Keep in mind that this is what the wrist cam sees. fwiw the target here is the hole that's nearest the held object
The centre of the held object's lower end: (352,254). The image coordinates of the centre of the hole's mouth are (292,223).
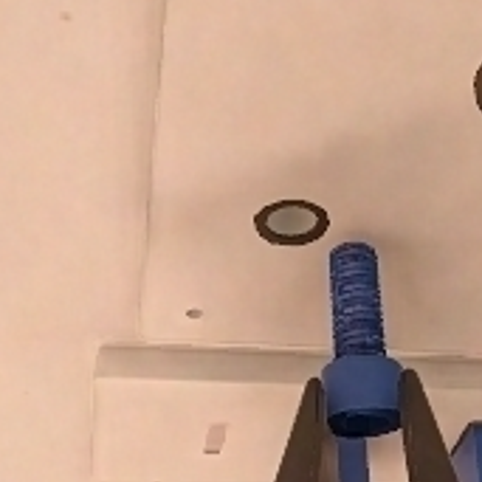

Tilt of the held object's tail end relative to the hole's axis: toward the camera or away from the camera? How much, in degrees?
away, 6 deg

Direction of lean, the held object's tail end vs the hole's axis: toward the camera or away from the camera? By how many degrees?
away, 6 deg

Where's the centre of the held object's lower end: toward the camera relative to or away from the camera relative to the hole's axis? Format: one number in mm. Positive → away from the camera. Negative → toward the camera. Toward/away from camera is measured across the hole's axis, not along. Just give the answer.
5.9

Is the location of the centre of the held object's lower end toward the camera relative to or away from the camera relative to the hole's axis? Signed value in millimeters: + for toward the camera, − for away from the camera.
-5.9

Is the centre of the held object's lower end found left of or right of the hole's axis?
right

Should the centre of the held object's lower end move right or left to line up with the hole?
left

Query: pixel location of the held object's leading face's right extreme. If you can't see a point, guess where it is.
(377,252)

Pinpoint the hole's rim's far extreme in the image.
(293,239)

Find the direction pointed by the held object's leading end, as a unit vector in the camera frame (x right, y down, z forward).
[-0.05, -0.73, 0.69]

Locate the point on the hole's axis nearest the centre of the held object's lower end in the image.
(292,237)

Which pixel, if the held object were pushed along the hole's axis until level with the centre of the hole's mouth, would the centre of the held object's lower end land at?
(351,240)
